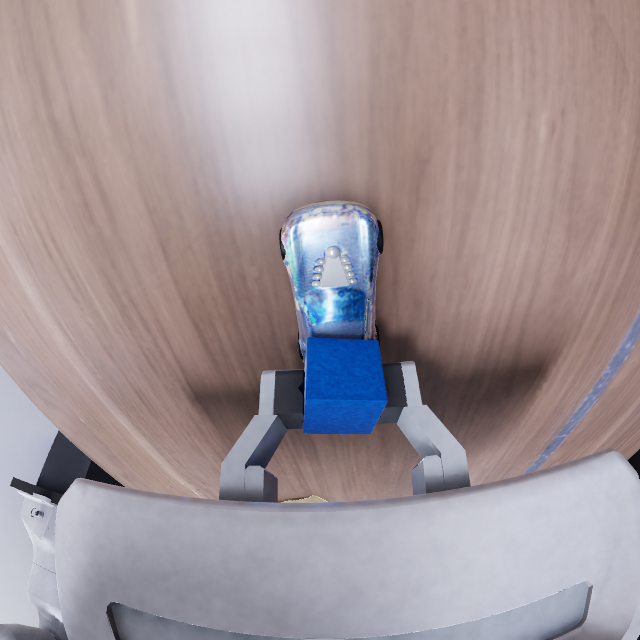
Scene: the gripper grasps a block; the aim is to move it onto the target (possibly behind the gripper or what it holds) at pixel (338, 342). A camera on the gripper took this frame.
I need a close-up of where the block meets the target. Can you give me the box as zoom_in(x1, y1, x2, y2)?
zoom_in(270, 250, 440, 420)
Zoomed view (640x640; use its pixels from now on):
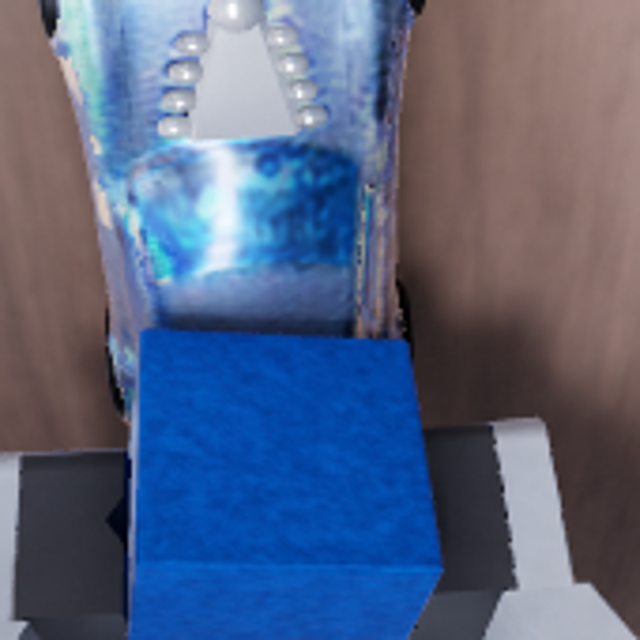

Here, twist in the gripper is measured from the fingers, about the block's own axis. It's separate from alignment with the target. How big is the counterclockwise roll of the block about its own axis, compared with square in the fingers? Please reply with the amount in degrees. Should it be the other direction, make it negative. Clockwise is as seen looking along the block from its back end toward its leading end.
-10

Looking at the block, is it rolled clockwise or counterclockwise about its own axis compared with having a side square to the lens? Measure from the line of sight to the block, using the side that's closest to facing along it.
Clockwise

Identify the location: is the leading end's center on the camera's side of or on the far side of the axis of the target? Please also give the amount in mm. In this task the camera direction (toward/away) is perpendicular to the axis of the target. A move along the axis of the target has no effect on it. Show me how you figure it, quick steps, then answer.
Leading end at [259, 412], target at [257, 350]
Gap along the axis ≈ 2.0 mm
Pushed straight on, it lands at [258, 398]
Its miss has a component of 48.2 px away from the camera
Scale that way ≈ 7.1 px/mm
Offset = 48.2 / 7.1 = 6.8 mm
=> Far side, 6.8 mm

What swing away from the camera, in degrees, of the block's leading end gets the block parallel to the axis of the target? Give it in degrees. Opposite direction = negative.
6

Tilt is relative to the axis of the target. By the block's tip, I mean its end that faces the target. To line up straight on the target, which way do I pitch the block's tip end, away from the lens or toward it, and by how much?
Away from the lens, 6°
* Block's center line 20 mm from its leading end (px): [269, 591]
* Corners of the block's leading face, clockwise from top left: [139, 324], [409, 337], [358, 485], [126, 478]
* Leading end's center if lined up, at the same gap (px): [258, 364]
